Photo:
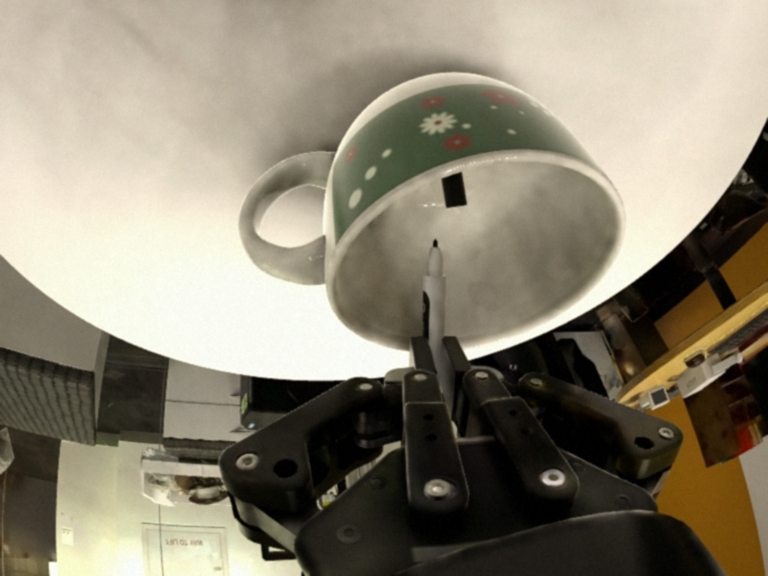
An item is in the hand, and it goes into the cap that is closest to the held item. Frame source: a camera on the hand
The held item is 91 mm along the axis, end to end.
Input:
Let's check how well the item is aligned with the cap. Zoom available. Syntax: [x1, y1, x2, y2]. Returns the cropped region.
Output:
[350, 180, 500, 330]
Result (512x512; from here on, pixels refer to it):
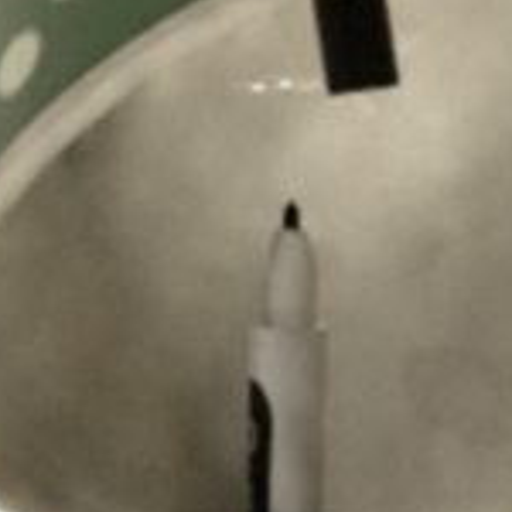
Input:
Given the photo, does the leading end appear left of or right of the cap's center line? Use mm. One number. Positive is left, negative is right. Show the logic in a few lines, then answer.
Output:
Leading end at [291, 198], cap at [363, 91]
Gap along the axis ≈ 12.1 mm
Pushed straight in, it lands at [276, 103]
Its miss has a component of 87.8 px left
Scale that way ≈ 7.72 px/mm
Offset = 87.8 / 7.72 = 11.4 mm
=> 11.4
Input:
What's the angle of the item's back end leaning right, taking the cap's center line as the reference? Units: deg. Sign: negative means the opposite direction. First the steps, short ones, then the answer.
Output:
Leading end at [291, 198]
30 mm back along its center line: [286, 435]
If it were straight, that would be at [324, 429]
The difference has a component of 37.6 px left
At about 7.79 px/mm, that's 37.6 / 7.79 = 4.8 mm
Its back end leans asin(4.8 / 30) = 9° that way, so its leading end points right
=> -9
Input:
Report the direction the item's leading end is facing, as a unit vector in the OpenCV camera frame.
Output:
[0.01, -0.99, -0.12]
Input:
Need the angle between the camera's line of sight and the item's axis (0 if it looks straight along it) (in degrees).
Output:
89
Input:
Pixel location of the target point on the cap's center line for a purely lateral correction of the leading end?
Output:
[377, 180]
